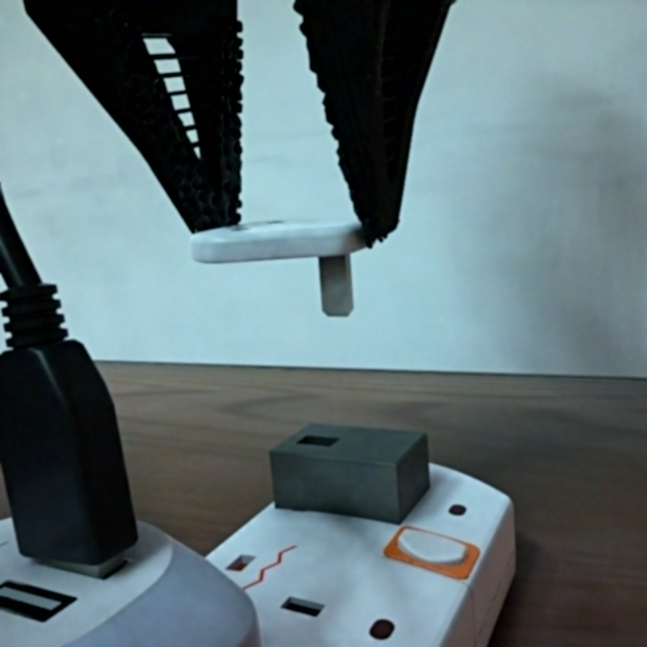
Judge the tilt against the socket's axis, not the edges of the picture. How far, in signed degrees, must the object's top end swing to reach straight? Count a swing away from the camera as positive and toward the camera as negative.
+3°
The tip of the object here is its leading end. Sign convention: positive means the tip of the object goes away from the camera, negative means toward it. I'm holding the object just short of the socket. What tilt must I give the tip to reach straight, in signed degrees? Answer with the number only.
-3
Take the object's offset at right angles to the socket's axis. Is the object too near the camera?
No
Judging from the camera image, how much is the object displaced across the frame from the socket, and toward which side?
8.4 mm toward the right
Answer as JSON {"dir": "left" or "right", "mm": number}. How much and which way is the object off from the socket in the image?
{"dir": "right", "mm": 8.4}
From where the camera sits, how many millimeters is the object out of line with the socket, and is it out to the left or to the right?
8.4 mm, to the right
